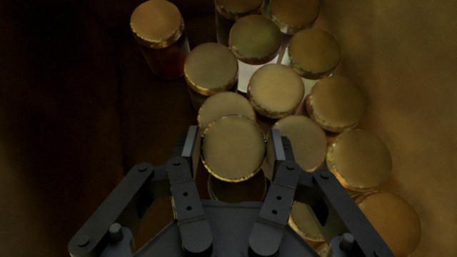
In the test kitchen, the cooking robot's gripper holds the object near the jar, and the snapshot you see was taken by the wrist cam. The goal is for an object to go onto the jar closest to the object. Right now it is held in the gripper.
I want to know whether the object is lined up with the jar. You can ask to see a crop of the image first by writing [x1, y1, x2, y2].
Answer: [150, 50, 330, 230]
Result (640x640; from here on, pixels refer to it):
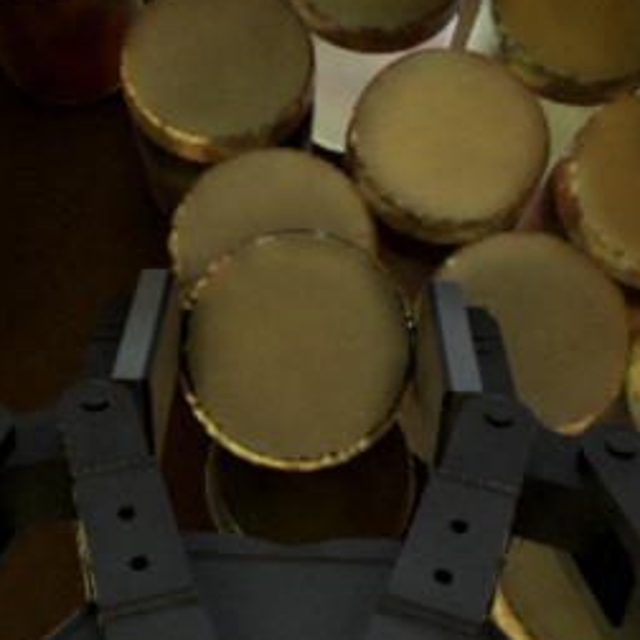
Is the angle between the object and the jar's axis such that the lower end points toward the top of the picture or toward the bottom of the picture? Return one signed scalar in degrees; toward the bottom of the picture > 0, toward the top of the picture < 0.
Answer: -9
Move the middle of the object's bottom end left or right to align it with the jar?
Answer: Right
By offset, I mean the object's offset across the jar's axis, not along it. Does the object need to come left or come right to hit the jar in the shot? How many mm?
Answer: Right, 3.7 mm
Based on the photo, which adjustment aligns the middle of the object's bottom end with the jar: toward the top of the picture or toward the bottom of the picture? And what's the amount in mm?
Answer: Down, 22.4 mm
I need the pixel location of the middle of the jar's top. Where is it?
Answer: (313, 464)
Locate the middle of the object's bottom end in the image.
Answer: (297, 350)
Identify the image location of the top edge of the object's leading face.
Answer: (296, 233)
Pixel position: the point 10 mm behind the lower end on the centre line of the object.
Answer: (297, 345)
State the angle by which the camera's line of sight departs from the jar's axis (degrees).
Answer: 8 deg
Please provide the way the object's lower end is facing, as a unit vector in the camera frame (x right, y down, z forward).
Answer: [0.01, 0.16, 0.99]
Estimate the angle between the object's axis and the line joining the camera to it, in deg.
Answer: 5 deg
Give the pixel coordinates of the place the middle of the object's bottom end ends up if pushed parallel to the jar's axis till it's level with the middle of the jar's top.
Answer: (296, 365)
